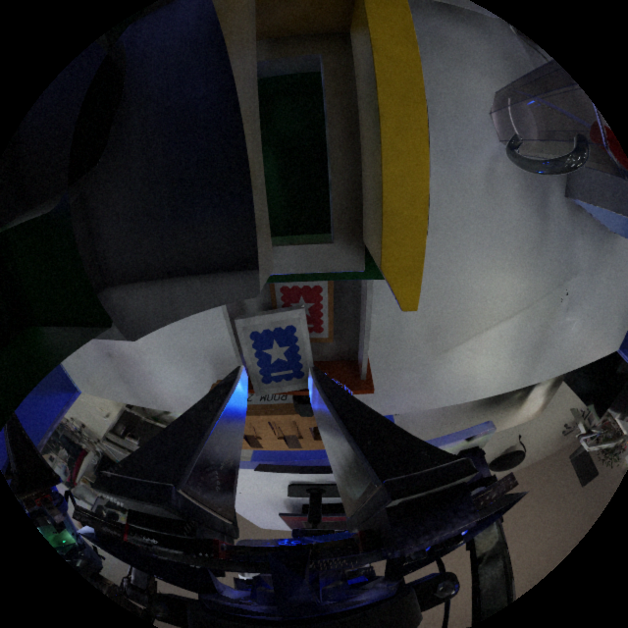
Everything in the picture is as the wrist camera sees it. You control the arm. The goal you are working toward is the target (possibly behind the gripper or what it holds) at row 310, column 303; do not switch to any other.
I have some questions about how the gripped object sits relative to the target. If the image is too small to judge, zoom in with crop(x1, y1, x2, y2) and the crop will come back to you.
crop(220, 250, 410, 440)
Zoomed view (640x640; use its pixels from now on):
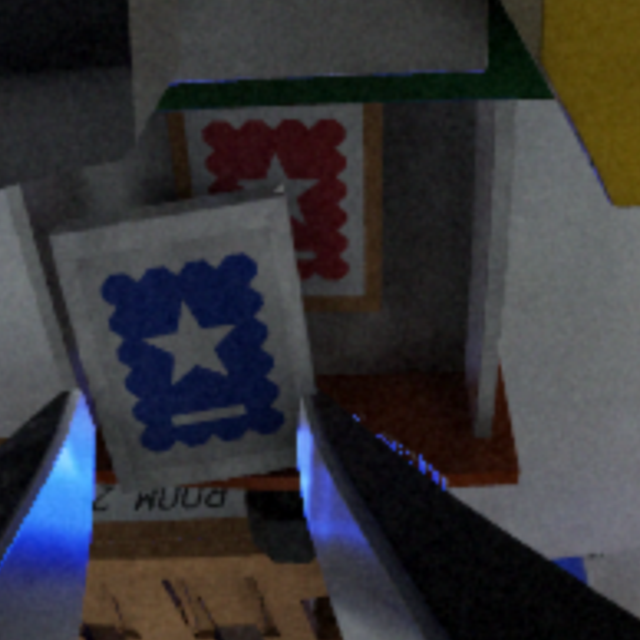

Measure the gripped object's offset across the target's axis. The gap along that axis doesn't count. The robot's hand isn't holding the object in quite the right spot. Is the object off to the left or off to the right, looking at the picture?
It's off to the left.

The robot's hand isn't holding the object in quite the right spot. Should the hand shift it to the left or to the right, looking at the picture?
It should shift it to the right.

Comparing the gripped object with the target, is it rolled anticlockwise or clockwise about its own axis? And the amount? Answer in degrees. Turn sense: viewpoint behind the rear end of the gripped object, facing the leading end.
6° anticlockwise

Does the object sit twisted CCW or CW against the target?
It sits twisted 6° CCW.

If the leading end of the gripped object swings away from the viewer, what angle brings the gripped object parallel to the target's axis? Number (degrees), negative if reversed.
-15

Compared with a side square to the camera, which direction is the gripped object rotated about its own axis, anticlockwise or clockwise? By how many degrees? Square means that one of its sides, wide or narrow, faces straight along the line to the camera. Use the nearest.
12° anticlockwise

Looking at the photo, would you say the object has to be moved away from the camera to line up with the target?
No

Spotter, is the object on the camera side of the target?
No

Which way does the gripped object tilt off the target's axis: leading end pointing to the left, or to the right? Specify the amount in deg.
7° left

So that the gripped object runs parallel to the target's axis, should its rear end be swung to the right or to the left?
Left
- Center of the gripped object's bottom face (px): (195, 339)
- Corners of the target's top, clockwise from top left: (164, 77), (385, 75), (381, 315), (193, 312)
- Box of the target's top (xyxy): [164, 75, 385, 315]
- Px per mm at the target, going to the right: 6.6
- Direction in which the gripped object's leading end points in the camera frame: [-0.13, -0.30, 0.95]
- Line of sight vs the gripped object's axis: 26°
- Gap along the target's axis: 18.0 mm
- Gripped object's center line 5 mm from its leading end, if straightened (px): (189, 362)
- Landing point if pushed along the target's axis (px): (215, 268)
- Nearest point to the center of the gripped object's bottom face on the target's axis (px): (267, 272)
